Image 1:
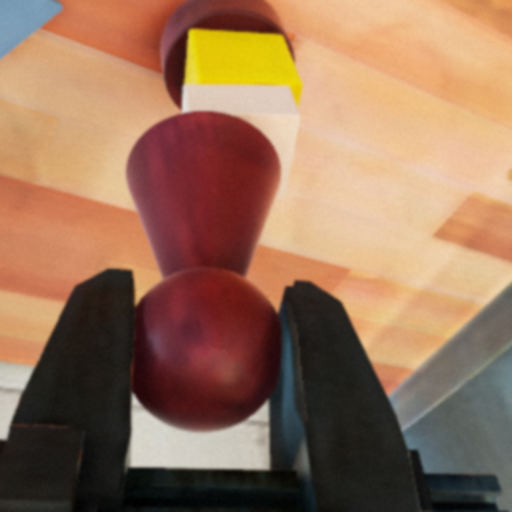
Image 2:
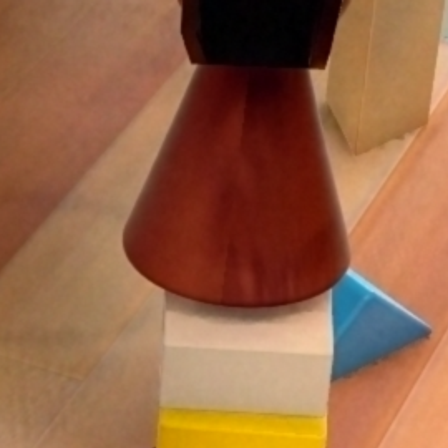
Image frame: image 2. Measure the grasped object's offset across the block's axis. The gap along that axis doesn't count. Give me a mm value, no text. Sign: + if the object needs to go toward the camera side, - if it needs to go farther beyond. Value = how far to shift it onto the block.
9.3
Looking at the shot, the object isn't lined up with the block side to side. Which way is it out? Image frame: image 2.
Left
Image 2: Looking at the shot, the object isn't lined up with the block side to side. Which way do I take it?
Right
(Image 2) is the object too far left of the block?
yes
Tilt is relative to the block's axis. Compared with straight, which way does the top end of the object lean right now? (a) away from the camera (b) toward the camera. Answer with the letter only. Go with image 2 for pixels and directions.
a
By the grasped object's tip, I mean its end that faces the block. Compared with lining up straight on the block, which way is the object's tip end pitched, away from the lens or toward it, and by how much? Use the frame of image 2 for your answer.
Toward the lens, 6°
